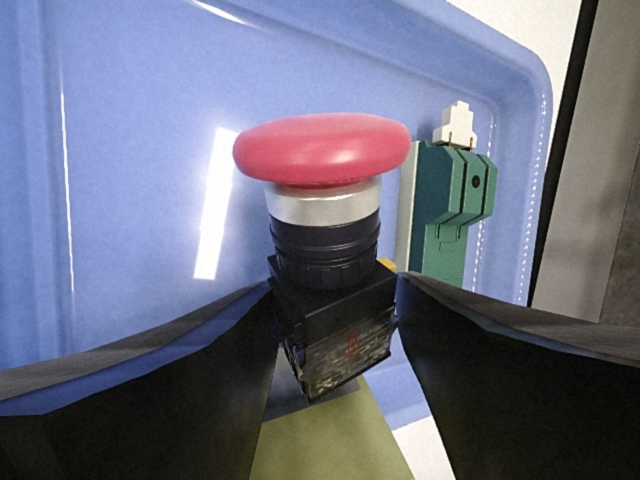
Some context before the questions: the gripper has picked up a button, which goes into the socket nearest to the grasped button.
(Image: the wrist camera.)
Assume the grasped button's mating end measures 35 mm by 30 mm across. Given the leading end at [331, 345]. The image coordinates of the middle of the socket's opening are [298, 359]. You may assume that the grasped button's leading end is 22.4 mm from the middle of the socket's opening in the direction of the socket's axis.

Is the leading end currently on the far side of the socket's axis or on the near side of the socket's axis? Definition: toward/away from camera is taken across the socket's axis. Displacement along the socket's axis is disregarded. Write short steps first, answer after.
Leading end at [331, 345], socket at [298, 359]
Gap along the axis ≈ 22.4 mm
Pushed straight in, it lands at [319, 376]
Its miss has a component of 8.5 px to the near side
Scale that way ≈ 2.15 px/mm
Offset = 8.5 / 2.15 = 4.0 mm
Final answer: near side
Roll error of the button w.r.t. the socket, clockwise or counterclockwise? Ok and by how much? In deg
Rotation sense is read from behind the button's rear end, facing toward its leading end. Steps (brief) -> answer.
Across its leading end, its midline runs from [291, 366] to [366, 327]
Matched to the socket, that would run from [290, 362] to [368, 331]
So it's rolled about 7° counterclockwise
Final answer: 7 deg counterclockwise
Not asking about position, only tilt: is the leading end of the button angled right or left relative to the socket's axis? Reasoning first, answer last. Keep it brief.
Leading end at [331, 345]
50 mm back along its center line: [325, 233]
If it were straight, that would be at [374, 238]
The difference has a component of 47.8 px left
At about 3.57 px/mm, that's 47.8 / 3.57 = 13.4 mm
Its rear end leans asin(13.4 / 50) = 16° that way, so its leading end points right
Final answer: right
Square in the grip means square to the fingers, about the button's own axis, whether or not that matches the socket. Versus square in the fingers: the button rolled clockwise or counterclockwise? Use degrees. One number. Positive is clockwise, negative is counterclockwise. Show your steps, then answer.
Across its leading end, its midline runs from [291, 366] to [366, 327]
Square in the fingers, that would run from [288, 346] to [374, 344]
So it's rolled about 29° counterclockwise
Final answer: -29
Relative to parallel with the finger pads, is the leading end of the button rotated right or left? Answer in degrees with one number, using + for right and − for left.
-2
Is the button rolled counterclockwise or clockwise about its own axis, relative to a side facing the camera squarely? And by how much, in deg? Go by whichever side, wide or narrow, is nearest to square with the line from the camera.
28 deg counterclockwise
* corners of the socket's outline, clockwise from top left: [251, 336], [322, 323], [349, 383], [263, 410]
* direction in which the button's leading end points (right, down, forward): [0.06, 0.86, 0.51]
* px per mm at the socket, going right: 2.2
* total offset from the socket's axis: 11.8 mm
